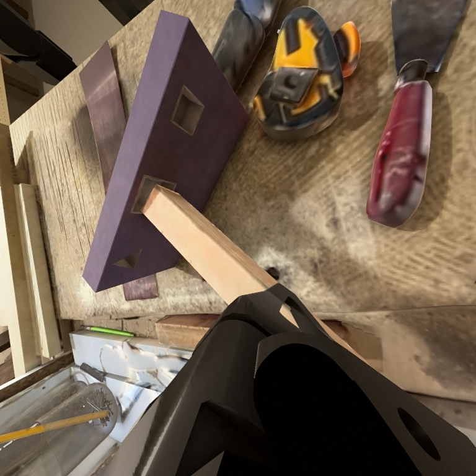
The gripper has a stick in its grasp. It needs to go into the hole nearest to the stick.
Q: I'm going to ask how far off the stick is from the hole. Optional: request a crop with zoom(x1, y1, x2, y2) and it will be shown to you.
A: zoom(100, 140, 260, 300)
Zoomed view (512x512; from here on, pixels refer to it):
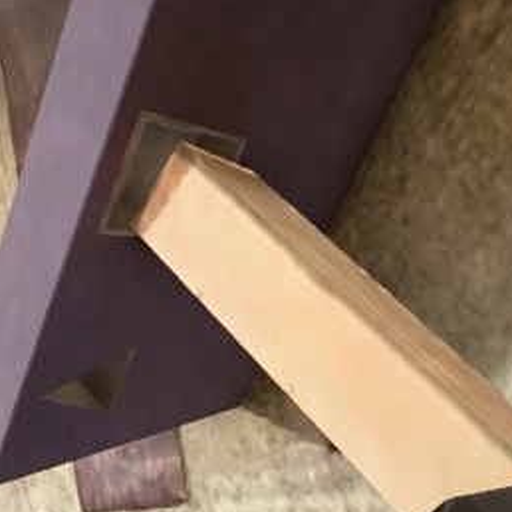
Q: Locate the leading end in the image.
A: [195, 196]
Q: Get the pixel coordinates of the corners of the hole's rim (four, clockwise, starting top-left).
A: [144, 117], [241, 143], [202, 234], [104, 229]
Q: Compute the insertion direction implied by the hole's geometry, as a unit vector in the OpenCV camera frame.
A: [-0.77, -0.57, 0.29]
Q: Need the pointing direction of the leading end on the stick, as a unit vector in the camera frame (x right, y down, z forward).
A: [-0.71, -0.62, 0.32]
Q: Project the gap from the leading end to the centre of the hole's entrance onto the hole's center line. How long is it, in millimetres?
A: 5 mm
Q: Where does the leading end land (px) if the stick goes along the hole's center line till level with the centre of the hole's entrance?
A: [184, 188]
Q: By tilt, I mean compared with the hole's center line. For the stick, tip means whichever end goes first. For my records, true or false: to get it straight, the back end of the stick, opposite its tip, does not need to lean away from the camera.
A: False
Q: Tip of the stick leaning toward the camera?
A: No
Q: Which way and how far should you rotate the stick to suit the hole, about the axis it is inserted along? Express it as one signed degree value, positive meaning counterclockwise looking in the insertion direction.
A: +8°
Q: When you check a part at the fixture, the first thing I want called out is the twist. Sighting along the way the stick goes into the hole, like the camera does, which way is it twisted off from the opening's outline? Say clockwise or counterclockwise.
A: clockwise
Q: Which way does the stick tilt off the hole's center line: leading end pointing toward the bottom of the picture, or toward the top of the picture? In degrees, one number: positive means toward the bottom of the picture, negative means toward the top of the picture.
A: -4
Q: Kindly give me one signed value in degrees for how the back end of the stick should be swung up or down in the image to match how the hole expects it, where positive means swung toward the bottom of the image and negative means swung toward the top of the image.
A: -4°
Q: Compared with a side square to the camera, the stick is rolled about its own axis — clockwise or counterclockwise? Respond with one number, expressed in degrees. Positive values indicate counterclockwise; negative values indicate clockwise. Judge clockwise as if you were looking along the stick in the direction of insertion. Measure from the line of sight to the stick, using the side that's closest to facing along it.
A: 21
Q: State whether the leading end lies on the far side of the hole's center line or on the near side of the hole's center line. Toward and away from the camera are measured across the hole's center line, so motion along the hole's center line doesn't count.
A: far side
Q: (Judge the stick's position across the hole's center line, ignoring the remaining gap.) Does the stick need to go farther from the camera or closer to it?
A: Closer to the camera, by 3 mm.
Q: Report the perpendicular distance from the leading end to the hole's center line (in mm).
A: 3 mm
